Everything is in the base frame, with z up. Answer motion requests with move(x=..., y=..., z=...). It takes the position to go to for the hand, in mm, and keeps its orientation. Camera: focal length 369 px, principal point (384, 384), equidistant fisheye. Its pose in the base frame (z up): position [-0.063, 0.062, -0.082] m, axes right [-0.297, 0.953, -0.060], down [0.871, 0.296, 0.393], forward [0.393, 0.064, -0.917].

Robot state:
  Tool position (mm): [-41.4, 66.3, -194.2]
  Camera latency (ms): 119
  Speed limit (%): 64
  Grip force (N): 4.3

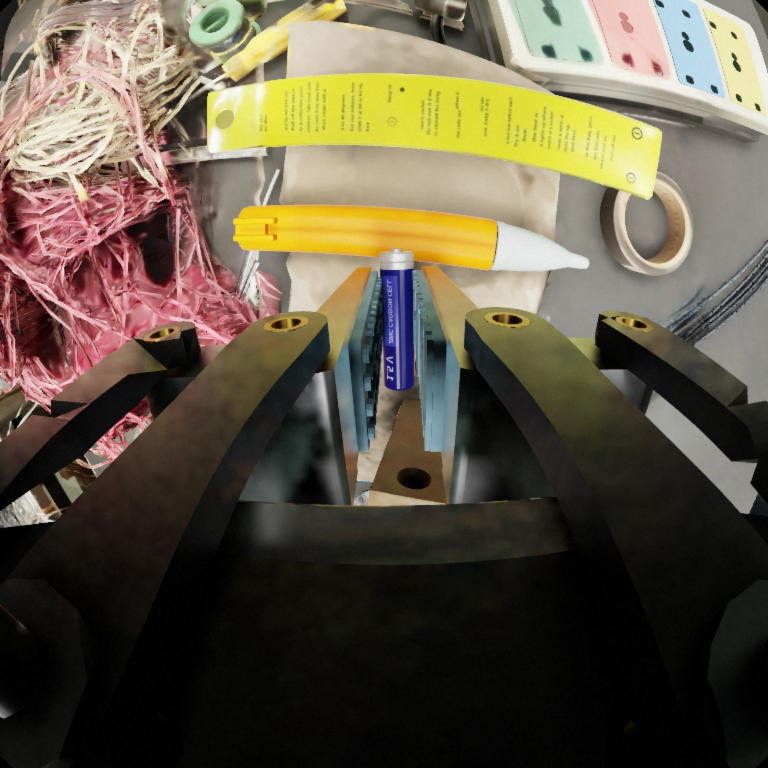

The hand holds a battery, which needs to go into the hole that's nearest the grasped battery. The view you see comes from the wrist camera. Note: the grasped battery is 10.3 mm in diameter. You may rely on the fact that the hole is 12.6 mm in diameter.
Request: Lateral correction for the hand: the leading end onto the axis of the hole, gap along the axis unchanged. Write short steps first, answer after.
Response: Now at [-41.4, 66.3, -194.2]
Move by [-1.9, 8.6, 7.6]
x: -41.4 - 1.9 = -43.3
y: 66.3 + 8.6 = 74.9
z: -194.2 + 7.6 = -186.6
Final answer: move(x=-43.3, y=74.9, z=-186.6)

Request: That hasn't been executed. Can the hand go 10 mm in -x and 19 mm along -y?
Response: move(x=-51.4, y=47.3, z=-194.2)

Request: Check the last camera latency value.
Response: 119 ms
